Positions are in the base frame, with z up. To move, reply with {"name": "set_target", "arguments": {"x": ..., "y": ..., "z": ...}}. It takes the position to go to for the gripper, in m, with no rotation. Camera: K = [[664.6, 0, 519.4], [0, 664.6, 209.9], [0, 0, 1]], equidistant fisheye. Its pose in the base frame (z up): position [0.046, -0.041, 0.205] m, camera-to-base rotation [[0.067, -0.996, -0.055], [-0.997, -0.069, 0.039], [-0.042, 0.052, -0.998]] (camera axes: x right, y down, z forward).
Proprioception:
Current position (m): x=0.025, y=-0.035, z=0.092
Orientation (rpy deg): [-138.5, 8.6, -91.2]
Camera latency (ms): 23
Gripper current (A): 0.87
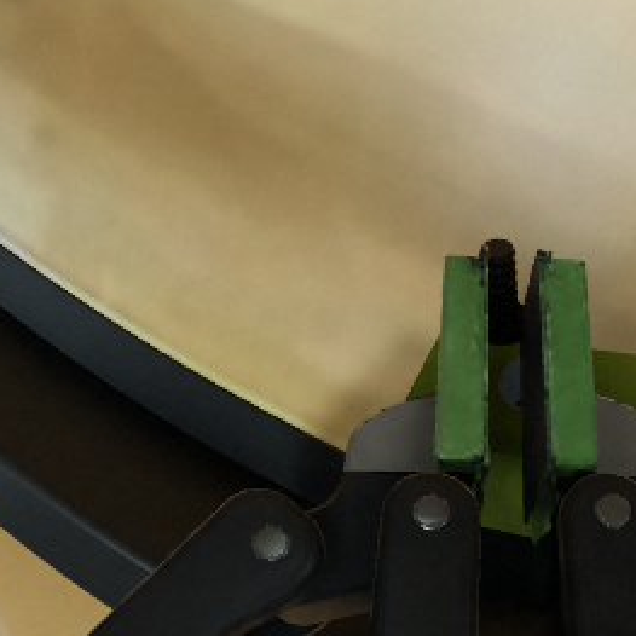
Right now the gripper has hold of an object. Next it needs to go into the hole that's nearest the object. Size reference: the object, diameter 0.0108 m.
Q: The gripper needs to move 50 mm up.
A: {"name": "set_target", "arguments": {"x": 0.025, "y": -0.035, "z": 0.142}}
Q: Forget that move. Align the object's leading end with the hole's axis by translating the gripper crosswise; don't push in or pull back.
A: {"name": "set_target", "arguments": {"x": 0.025, "y": -0.040, "z": 0.094}}
